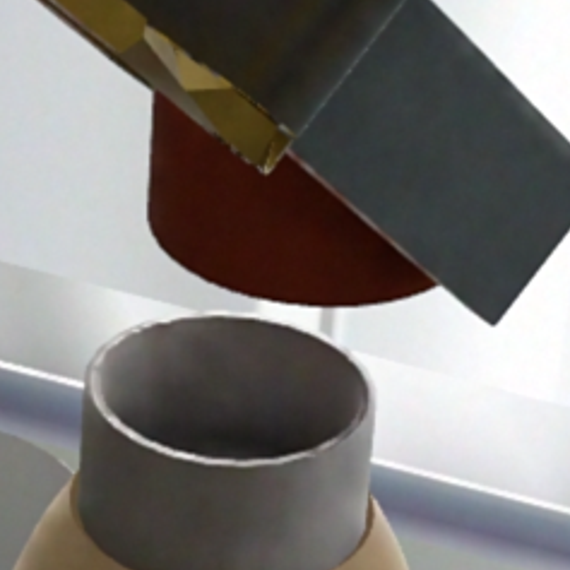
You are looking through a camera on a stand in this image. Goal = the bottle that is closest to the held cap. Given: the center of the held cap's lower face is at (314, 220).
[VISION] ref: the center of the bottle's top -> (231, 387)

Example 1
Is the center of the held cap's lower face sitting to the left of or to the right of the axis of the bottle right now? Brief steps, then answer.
Bottom at (314, 220), bottle at (231, 387)
Gap along the axis ≈ 23.4 mm
Pushed straight on, it lands at (299, 384)
Its miss has a component of 68.3 px right
Scale that way ≈ 8.18 px/mm
Offset = 68.3 / 8.18 = 8.3 mm
Final answer: Right
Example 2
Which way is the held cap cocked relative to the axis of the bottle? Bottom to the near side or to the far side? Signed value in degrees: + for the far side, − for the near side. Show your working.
If it were straight, the held cap would be seen about 60° from end-on
It's seen about 60° from end-on
Its rear end leans 60 - 60 = 0°
Final answer: 0
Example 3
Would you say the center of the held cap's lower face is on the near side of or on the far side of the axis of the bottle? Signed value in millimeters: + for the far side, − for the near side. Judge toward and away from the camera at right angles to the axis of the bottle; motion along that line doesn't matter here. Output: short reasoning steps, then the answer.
Bottom at (314, 220), bottle at (231, 387)
Gap along the axis ≈ 23.4 mm
Pushed straight on, it lands at (299, 384)
Its miss has a component of 8.2 px to the far side
Scale that way ≈ 4.44 px/mm
Offset = 8.2 / 4.44 = 1.8 mm
Final answer: 1.8
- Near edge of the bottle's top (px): (223, 469)
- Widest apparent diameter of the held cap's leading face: 334 px
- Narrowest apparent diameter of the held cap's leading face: 167 px
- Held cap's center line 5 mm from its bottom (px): (317, 184)
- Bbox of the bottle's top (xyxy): [83, 309, 377, 469]
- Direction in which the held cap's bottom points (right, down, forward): [-0.09, 0.84, 0.54]
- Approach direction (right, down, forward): [-0.10, 0.83, 0.55]
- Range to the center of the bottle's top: 46.9 cm
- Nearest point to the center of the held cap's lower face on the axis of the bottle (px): (243, 222)
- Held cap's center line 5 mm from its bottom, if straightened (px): (317, 184)
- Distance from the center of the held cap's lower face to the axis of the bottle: 8.5 mm
